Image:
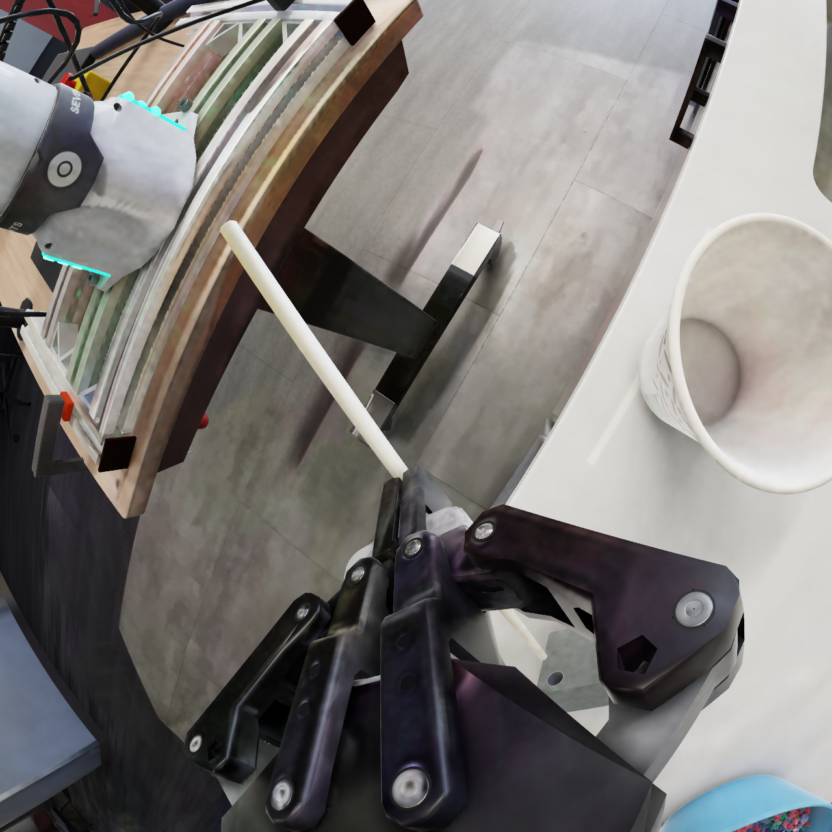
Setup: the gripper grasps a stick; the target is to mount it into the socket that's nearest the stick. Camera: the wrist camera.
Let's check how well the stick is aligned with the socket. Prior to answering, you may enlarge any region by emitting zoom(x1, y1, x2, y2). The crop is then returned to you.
zoom(500, 600, 610, 710)
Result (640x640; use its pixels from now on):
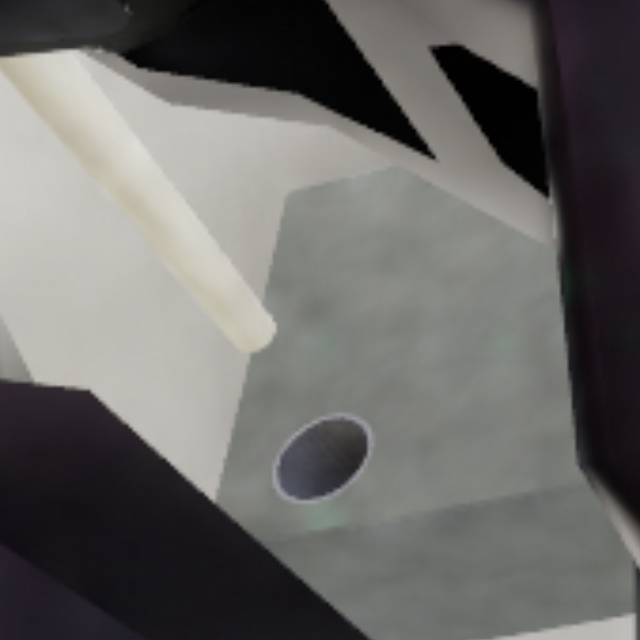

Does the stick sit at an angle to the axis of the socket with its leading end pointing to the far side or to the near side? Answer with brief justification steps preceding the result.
Leading end at (257, 337)
30 mm back along its center line: (97, 137)
If it were straight, that would be at (73, 113)
The difference has a component of 31.3 px to the near side
At about 7.84 px/mm, that's 31.3 / 7.84 = 4.0 mm
Its back end leans asin(4.0 / 30) = 8° that way, so its leading end points to the far side
Answer: far side

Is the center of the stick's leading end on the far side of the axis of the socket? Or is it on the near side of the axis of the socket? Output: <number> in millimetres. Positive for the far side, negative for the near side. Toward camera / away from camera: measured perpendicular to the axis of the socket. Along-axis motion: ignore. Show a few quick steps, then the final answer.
Leading end at (257, 337), socket at (322, 458)
Gap along the axis ≈ 23.6 mm
Pushed straight in, it lands at (380, 484)
Its miss has a component of 56.6 px to the near side
Scale that way ≈ 7.91 px/mm
Offset = 56.6 / 7.91 = 7.2 mm
Answer: -7.2
